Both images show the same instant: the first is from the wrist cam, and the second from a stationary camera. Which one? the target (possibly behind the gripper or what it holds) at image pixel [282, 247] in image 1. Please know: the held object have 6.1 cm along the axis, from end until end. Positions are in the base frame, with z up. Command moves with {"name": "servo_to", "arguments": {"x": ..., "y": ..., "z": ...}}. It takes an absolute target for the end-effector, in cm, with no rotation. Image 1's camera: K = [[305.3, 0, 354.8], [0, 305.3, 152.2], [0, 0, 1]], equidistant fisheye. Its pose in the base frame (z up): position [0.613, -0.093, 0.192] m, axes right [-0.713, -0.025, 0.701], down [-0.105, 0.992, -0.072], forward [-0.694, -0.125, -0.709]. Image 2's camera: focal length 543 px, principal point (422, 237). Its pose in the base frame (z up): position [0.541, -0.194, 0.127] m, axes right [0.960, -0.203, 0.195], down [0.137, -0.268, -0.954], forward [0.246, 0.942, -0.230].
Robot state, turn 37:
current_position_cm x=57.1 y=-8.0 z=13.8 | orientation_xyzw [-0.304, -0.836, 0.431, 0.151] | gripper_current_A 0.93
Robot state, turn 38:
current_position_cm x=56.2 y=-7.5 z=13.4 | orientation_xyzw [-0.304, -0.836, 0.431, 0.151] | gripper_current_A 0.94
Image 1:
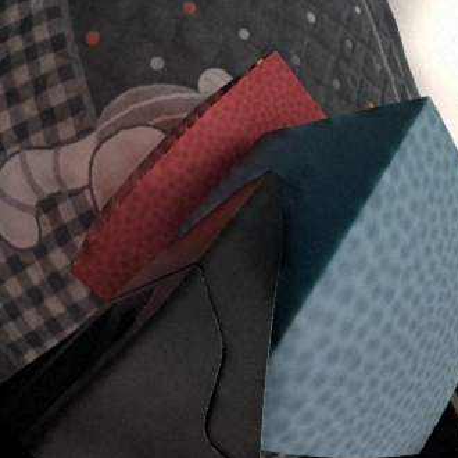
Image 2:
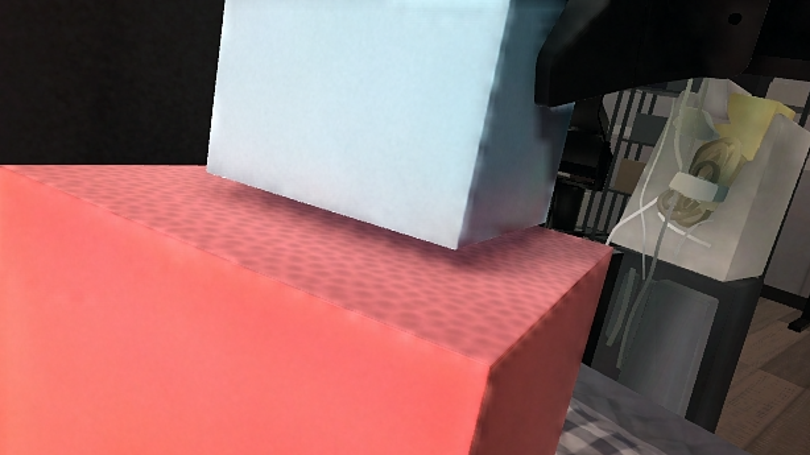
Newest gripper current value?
0.94 A

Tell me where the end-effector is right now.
x=56.2 y=-7.5 z=13.4
